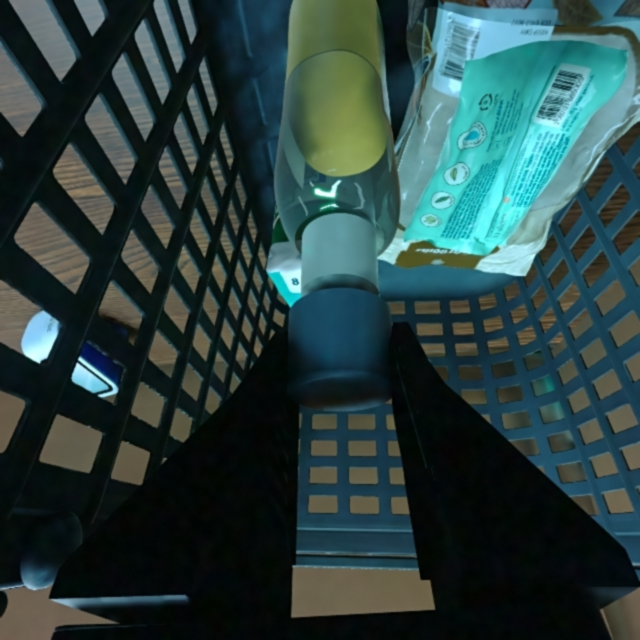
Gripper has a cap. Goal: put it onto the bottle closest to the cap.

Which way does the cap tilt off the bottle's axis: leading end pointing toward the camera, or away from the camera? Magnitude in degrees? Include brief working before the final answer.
If it were straight, the cap would be seen about 61° from end-on
It's seen about 60° from end-on
Its back end leans 61 - 60 = 1° toward the camera, so its leading end points away from the camera
Answer: Away, 1 deg
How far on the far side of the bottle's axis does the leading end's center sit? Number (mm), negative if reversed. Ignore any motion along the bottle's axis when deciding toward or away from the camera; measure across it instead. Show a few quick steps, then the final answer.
Leading end at (339, 316), bottle at (339, 298)
Gap along the axis ≈ 8.6 mm
Pushed straight on, it lands at (339, 293)
Its miss has a component of 5.2 px toward the camera
Scale that way ≈ 1.61 px/mm
Offset = 5.2 / 1.61 = 3.2 mm
Answer: -3.2
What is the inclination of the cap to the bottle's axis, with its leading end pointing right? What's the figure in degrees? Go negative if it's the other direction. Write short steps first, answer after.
Leading end at (339, 316)
20 mm back along its center line: (341, 375)
If it were straight, that would be at (339, 376)
The difference has a component of 1.2 px right
At about 3.42 px/mm, that's 1.2 / 3.42 = 0.4 mm
Its back end leans asin(0.4 / 20) = 1° that way, so its leading end points left
Answer: -1
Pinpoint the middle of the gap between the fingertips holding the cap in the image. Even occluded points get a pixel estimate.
(341, 341)
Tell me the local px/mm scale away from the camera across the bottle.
1.6
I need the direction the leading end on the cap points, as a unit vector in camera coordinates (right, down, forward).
[0.00, -0.87, 0.50]
